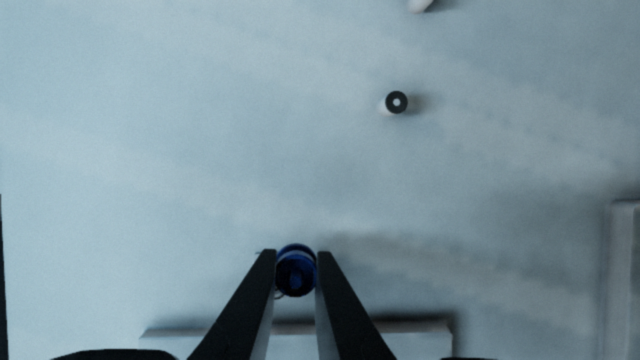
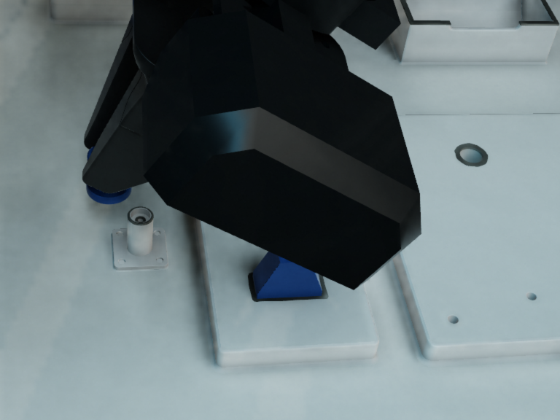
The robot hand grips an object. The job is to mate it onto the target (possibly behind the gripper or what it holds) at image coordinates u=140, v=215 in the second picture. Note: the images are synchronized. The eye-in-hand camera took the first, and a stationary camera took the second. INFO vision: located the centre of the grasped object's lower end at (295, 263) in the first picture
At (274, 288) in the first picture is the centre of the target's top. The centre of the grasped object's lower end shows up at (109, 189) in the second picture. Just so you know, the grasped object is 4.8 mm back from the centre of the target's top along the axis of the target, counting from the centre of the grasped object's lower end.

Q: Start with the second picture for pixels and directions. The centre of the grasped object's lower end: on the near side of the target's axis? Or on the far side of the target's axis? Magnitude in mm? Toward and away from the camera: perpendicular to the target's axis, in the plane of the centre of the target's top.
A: Far side, 6.6 mm

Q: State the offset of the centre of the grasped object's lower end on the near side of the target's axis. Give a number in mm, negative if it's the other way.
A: -6.6

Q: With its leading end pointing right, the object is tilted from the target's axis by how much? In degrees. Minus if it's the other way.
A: 0
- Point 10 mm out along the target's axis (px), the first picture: (273, 297)
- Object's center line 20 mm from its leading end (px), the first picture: (295, 281)
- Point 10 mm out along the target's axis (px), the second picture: (141, 192)
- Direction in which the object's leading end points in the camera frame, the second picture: [-0.11, 0.71, 0.70]
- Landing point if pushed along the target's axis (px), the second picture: (109, 200)
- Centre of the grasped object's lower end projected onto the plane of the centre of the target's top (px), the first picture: (295, 260)

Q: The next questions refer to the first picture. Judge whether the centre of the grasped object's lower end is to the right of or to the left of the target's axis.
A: Right

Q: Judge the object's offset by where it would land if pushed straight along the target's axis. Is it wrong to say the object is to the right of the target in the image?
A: No
